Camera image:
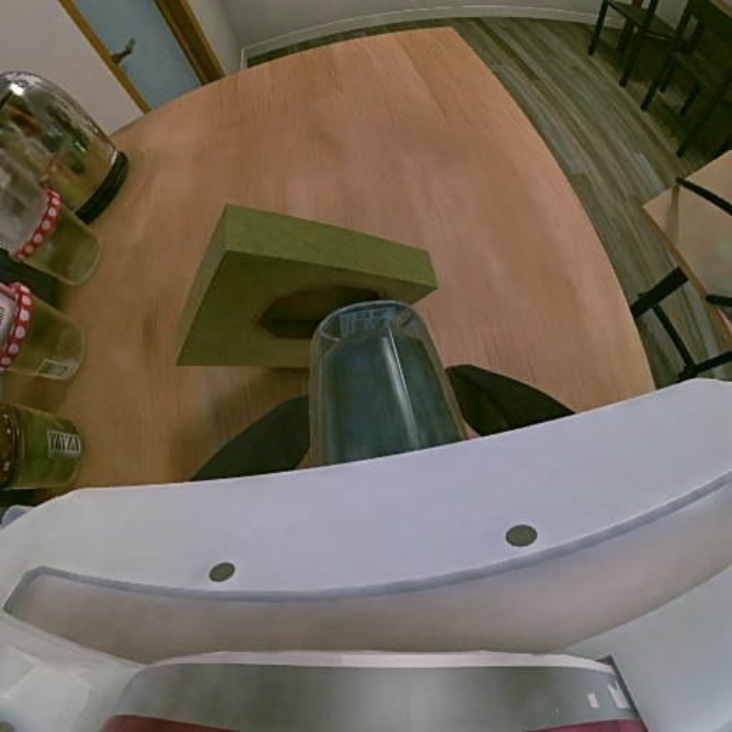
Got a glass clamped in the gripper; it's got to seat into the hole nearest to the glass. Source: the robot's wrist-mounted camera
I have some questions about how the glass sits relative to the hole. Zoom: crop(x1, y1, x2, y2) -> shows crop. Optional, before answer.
crop(210, 170, 550, 510)
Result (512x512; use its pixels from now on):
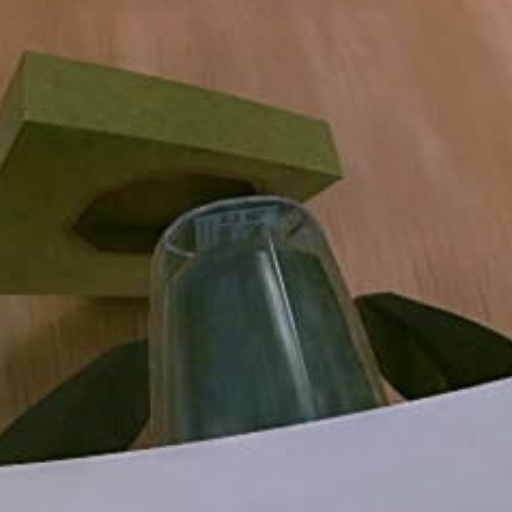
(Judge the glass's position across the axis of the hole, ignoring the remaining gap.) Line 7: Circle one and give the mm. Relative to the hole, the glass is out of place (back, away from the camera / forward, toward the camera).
Back, away from the camera, 9 mm
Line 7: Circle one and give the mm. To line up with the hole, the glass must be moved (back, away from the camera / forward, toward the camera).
Forward, toward the camera, 9 mm
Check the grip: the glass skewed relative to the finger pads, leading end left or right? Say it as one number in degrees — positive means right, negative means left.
-1
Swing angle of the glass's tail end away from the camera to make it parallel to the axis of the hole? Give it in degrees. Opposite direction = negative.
0
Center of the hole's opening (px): (168, 219)
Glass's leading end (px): (233, 227)
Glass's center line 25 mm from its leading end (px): (248, 301)
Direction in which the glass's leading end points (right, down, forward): [-0.19, -0.95, 0.25]
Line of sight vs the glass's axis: 69 degrees
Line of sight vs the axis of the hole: 66 degrees
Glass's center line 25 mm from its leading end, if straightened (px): (248, 301)
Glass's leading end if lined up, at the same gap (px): (169, 227)
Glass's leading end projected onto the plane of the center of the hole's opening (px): (232, 219)
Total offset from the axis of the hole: 22 mm
